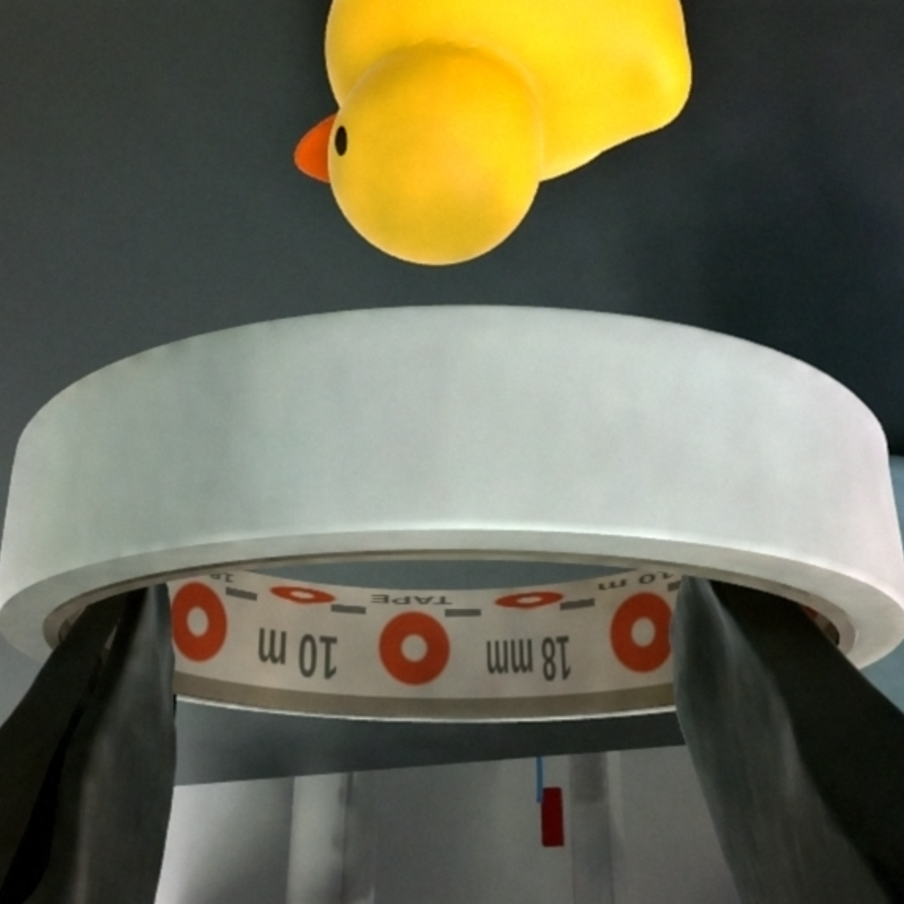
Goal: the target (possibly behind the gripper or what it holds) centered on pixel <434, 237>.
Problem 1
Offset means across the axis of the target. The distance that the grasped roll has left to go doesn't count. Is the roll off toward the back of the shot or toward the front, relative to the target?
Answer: Toward the front
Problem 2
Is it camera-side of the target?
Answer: Yes.
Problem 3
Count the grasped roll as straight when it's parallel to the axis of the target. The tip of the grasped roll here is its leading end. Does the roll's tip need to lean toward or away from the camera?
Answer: It needs to lean away from the camera.
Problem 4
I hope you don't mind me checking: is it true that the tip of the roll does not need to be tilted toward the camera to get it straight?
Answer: Yes
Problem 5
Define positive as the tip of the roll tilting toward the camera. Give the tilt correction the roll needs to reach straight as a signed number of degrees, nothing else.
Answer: -8
